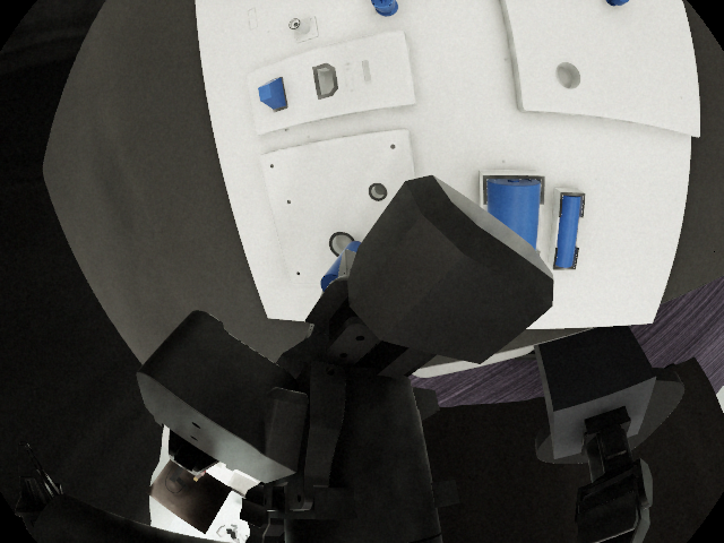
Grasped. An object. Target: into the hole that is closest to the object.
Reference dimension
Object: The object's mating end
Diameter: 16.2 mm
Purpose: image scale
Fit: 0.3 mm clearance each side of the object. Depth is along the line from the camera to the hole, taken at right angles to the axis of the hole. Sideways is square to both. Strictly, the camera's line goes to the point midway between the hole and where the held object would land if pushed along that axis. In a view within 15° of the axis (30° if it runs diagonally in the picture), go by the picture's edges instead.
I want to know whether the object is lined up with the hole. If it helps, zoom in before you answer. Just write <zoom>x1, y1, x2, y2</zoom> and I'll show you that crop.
<zoom>280, 200, 400, 320</zoom>
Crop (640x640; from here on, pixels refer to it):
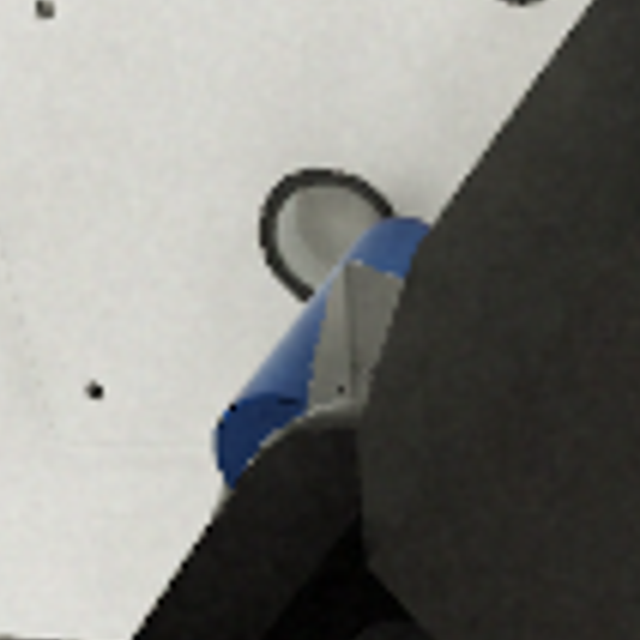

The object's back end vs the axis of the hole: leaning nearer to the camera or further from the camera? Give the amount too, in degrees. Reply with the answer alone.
0°
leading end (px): (408, 270)
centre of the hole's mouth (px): (332, 242)
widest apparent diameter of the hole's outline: 123 px
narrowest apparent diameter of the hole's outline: 106 px
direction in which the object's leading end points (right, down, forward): [0.27, -0.47, 0.84]
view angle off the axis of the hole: 31°
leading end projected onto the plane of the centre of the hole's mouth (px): (414, 261)
